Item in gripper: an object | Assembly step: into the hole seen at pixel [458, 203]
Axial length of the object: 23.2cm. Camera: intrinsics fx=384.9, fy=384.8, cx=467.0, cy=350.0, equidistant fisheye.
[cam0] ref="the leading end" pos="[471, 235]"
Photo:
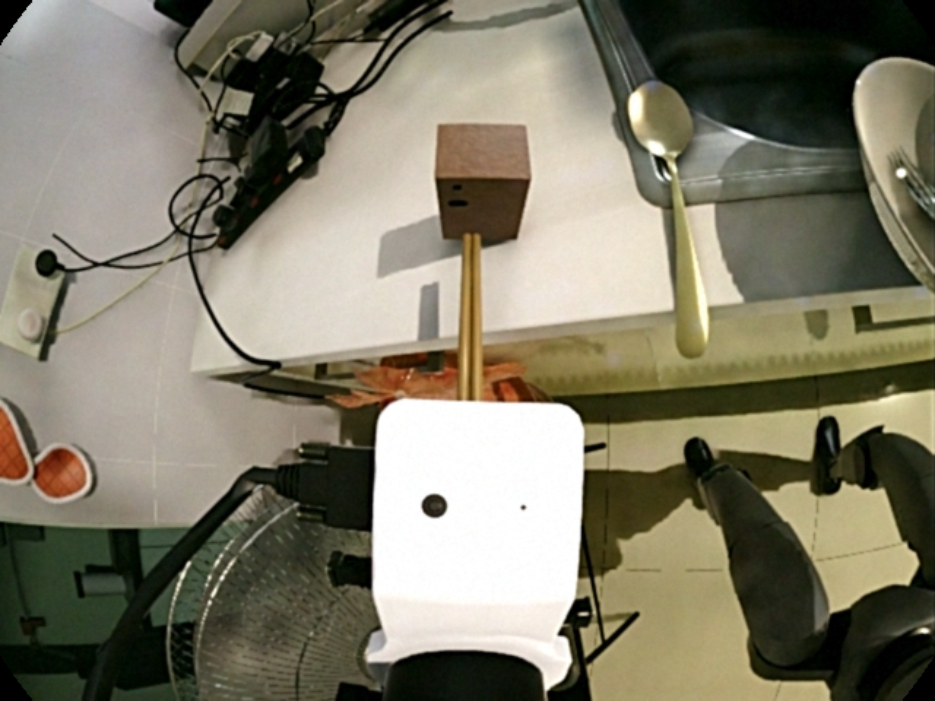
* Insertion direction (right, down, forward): [0.00, -0.98, 0.21]
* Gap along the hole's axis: 17 mm
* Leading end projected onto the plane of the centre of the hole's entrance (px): [471, 212]

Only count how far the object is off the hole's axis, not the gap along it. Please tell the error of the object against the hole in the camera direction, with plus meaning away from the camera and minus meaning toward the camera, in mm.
+10 mm
